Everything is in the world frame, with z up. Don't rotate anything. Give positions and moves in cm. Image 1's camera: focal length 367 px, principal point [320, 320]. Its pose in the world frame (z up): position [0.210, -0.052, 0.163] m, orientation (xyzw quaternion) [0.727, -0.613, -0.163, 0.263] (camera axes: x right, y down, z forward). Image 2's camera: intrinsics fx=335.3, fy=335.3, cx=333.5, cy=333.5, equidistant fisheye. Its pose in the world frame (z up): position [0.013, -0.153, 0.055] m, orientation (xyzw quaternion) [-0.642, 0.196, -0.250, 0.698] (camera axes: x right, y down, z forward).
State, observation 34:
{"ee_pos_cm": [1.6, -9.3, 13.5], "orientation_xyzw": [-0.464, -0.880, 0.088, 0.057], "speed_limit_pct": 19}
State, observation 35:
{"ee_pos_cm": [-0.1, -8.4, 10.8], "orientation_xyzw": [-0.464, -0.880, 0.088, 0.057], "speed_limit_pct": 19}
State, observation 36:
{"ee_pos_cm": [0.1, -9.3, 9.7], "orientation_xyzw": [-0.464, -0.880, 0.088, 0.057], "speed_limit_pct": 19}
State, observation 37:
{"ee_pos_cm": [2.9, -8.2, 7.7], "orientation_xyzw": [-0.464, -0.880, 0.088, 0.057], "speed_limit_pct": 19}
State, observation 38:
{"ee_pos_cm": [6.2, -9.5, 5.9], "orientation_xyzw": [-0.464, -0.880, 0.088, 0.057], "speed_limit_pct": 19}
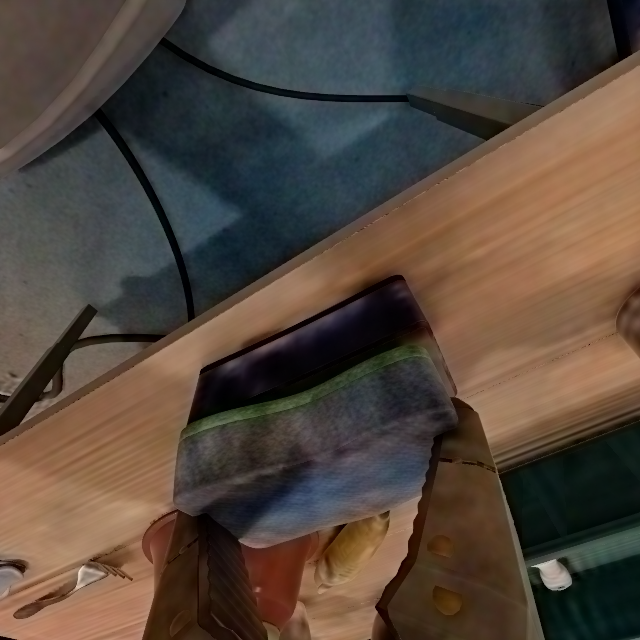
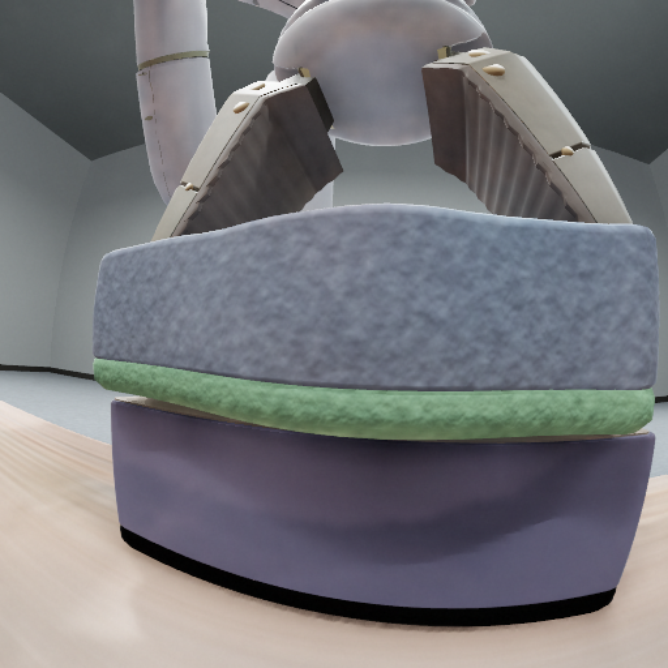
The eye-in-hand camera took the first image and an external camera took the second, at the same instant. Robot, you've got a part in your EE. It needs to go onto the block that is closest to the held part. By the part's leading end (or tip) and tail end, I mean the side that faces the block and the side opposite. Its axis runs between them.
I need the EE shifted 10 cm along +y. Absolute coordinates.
[6.2, 0.5, 5.9]

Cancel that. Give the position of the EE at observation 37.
[2.9, -8.2, 7.7]

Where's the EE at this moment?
[6.2, -9.5, 5.9]

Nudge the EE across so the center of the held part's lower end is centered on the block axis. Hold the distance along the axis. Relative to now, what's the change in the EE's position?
[0.3, 0.1, 0.0]

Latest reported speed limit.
19%
